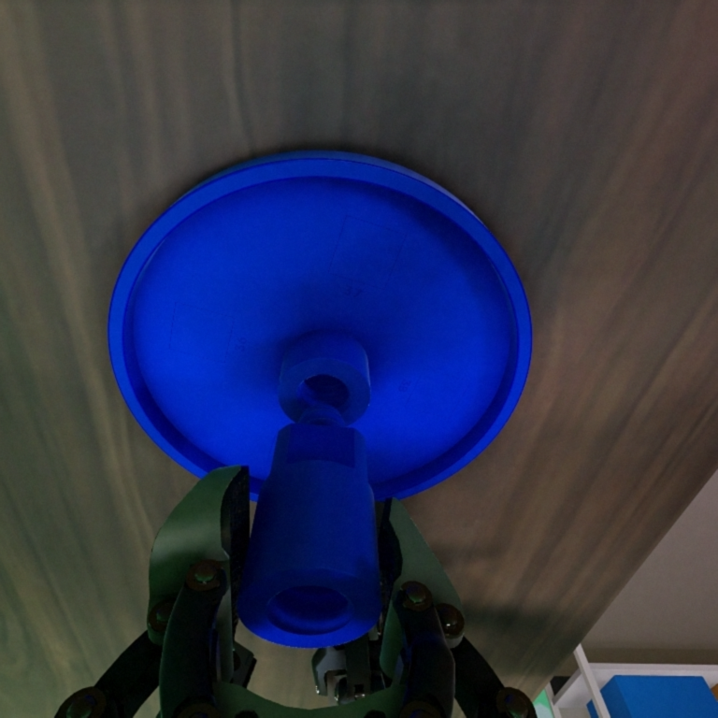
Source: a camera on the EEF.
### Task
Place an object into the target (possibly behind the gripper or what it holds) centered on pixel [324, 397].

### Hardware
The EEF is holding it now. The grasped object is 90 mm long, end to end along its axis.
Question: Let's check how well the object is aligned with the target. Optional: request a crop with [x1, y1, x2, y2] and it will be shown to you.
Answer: [200, 300, 460, 560]
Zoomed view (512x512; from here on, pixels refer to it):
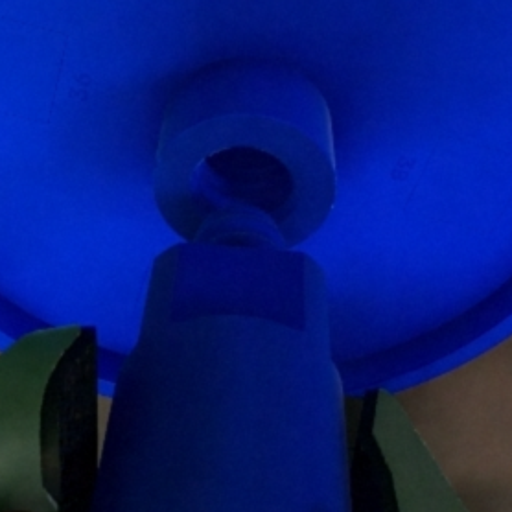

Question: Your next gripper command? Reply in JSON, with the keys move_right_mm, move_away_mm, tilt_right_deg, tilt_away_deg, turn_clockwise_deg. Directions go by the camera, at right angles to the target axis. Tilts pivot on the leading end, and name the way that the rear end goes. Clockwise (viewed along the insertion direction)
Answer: {"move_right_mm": 0.5, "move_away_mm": -7.6, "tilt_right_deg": 0, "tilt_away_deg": 2, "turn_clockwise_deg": 0}
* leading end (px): (240, 230)
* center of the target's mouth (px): (244, 191)
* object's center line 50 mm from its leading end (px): (229, 399)
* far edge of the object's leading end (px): (239, 259)
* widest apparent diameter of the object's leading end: 75 px
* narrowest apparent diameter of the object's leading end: 58 px
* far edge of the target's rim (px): (242, 233)
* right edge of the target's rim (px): (299, 193)
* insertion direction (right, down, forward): [-0.04, -0.56, 0.83]
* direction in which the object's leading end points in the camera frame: [-0.03, -0.53, 0.85]
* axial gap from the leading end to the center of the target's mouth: 0.0052 m
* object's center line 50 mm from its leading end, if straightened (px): (231, 404)
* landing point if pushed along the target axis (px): (241, 216)
